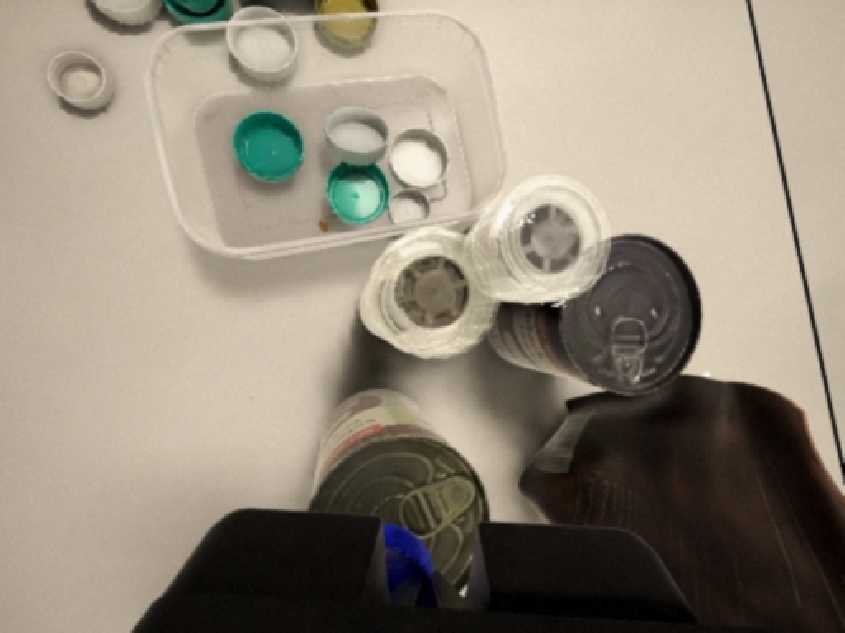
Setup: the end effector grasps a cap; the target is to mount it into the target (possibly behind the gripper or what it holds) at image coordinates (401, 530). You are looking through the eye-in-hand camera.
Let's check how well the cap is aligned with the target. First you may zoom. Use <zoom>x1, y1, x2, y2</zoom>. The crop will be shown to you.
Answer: <zoom>180, 253, 560, 633</zoom>
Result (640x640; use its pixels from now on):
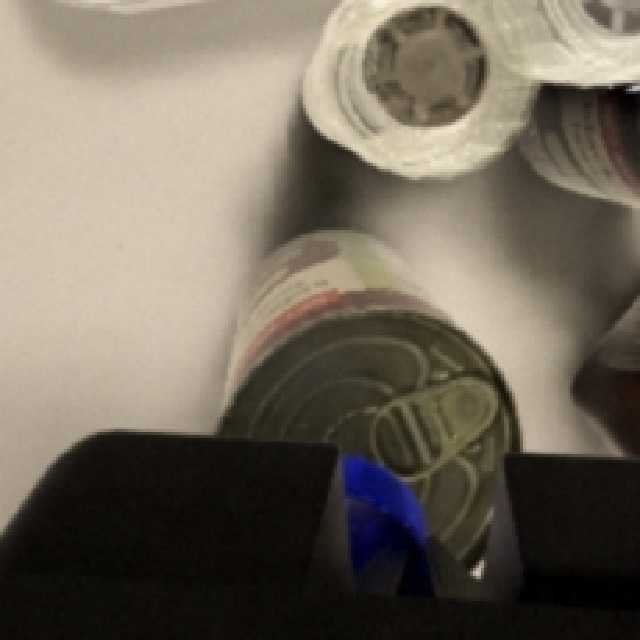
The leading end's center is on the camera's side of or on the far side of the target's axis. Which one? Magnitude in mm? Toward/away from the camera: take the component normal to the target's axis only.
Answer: 5.3 mm to the far side
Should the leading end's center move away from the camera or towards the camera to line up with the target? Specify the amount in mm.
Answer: 5.3 mm towards
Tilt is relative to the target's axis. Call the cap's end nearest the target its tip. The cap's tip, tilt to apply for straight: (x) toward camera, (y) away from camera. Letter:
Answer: y
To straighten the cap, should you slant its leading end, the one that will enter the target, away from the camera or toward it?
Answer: away
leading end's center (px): (336, 530)
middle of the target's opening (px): (373, 467)
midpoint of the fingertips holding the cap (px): (415, 553)
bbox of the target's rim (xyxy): [212, 311, 519, 624]
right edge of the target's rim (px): (517, 421)
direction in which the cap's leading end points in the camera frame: [0.03, -0.19, 0.98]
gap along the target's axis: 9.9 mm
